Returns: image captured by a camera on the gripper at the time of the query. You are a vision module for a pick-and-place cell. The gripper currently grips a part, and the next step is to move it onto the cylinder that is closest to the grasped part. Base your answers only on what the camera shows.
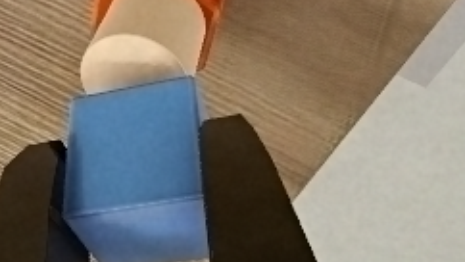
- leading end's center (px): [146, 118]
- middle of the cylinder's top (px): [133, 83]
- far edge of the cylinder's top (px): [119, 123]
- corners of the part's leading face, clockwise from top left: [68, 96], [193, 72], [217, 139], [106, 158]
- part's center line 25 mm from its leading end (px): [150, 220]
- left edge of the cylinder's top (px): [80, 62]
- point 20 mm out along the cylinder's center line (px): [111, 138]
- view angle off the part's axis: 56°
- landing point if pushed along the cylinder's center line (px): [153, 97]
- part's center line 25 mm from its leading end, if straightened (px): [118, 199]
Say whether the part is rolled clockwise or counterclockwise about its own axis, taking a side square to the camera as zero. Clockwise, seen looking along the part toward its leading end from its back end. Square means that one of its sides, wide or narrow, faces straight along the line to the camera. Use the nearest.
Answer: counterclockwise
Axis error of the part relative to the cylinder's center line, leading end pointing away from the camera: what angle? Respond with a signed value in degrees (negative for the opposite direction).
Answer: -10
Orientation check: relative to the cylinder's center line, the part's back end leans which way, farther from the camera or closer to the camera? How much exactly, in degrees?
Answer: farther, 10°
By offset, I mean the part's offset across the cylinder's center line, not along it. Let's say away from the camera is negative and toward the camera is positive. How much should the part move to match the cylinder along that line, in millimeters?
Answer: +1.8 mm
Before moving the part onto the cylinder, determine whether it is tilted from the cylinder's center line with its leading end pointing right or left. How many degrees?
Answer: left, 18°
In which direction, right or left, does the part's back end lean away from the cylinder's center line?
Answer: right
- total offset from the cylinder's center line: 6.3 mm
